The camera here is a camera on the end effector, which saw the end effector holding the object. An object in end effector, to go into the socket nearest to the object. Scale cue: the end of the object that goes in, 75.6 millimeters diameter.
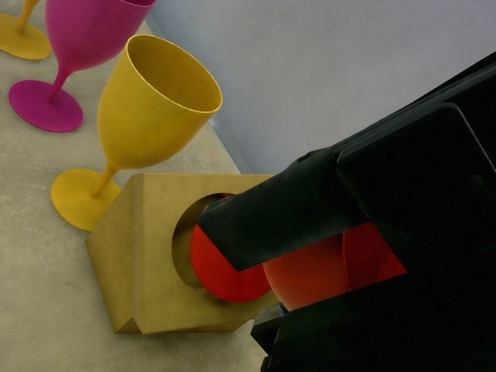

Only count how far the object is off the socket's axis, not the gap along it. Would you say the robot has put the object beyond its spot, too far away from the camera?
Yes
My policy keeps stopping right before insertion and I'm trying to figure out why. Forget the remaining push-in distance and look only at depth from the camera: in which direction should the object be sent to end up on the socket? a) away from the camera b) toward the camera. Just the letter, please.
b
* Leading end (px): (240, 248)
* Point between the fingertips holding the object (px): (370, 224)
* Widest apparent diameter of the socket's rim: 106 px
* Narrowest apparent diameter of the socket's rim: 97 px
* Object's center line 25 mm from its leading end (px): (255, 248)
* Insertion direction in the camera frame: [-0.41, 0.01, 0.91]
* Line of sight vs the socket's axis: 22°
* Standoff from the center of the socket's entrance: 13 mm
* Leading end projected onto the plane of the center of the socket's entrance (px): (233, 246)
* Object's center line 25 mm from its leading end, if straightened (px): (255, 252)
